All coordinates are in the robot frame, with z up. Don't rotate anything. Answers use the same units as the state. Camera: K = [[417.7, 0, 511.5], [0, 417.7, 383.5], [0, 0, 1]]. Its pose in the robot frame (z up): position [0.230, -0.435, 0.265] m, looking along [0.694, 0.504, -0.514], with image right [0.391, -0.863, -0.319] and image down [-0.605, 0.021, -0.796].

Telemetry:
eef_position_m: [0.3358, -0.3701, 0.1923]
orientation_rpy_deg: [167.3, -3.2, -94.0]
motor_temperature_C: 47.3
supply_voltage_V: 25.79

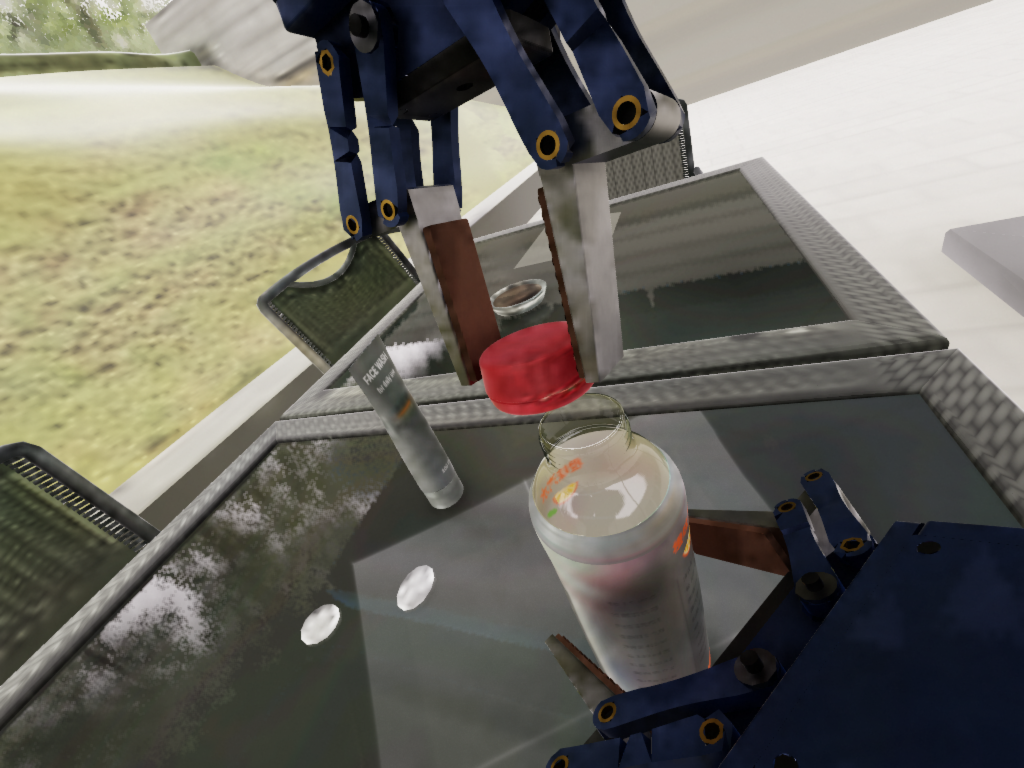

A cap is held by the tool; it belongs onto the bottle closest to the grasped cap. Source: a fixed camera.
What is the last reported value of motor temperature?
47.3 C
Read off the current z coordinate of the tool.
0.1923
